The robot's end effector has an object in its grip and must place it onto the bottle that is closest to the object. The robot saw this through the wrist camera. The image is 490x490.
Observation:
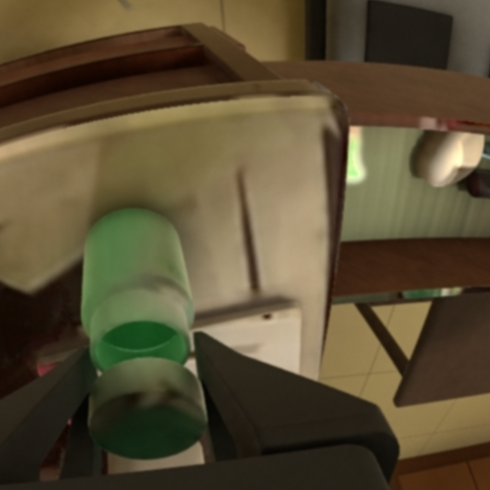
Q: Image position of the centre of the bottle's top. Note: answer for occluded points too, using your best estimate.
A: (141, 354)
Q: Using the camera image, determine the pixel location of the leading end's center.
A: (146, 395)
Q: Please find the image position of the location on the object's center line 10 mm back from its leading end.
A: (148, 426)
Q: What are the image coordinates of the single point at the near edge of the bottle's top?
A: (138, 317)
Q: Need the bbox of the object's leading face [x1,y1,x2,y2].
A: [89, 356, 201, 428]
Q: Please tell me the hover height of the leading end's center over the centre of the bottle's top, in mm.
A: 3
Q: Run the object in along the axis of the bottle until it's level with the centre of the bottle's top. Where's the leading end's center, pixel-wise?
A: (145, 385)
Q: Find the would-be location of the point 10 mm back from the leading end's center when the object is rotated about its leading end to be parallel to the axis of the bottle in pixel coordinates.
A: (148, 427)
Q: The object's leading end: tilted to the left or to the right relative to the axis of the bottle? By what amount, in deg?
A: 1° right
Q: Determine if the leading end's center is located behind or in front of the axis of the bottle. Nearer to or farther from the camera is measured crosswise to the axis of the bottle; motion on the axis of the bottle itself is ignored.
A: behind
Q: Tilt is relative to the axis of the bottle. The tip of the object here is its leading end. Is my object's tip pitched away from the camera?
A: Yes.
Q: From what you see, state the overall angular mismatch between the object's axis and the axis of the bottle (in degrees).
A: 3
